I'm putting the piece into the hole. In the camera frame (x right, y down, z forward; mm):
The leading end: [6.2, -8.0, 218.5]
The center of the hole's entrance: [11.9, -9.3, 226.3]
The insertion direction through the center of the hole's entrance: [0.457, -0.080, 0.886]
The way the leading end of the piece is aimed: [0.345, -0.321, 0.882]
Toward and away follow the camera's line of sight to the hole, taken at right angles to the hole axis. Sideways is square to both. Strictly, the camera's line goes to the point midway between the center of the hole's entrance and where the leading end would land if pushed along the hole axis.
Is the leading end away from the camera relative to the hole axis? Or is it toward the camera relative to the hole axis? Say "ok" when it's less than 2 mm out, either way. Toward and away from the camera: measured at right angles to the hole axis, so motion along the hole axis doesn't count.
ok

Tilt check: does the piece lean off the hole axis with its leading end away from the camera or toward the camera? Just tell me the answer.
Away

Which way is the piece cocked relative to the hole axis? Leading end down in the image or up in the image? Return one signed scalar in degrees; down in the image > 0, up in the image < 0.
-15

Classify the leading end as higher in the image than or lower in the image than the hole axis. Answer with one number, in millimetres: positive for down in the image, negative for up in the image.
0
